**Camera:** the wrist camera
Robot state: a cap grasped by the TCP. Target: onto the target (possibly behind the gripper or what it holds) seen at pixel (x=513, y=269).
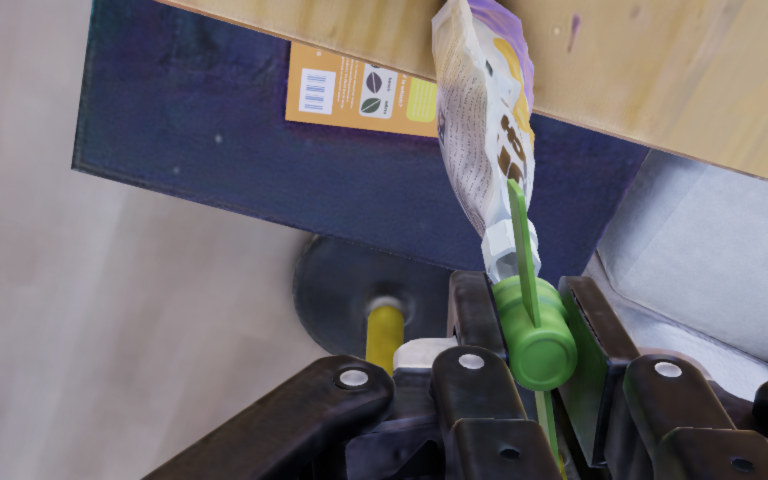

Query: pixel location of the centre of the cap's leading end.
[519, 314]
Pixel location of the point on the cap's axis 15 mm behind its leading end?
[538, 349]
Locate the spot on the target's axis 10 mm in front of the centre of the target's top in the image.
[520, 295]
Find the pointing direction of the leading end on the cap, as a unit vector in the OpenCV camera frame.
[-0.09, -0.35, 0.93]
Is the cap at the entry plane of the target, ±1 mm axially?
No
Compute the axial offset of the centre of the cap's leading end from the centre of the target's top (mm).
21.6
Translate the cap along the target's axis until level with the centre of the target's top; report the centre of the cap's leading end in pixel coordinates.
[505, 256]
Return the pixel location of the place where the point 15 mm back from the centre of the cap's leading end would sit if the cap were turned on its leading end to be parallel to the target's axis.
[530, 363]
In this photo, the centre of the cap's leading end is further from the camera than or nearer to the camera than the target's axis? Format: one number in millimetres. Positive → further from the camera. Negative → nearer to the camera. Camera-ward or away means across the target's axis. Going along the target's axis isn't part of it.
-4.1
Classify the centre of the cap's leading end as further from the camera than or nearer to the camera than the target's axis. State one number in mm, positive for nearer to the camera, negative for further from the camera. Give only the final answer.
4.1
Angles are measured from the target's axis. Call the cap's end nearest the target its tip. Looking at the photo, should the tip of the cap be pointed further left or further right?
It should be pointed further right.
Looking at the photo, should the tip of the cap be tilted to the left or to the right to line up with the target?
To the right.
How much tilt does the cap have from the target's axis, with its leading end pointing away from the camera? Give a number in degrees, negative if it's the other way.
10
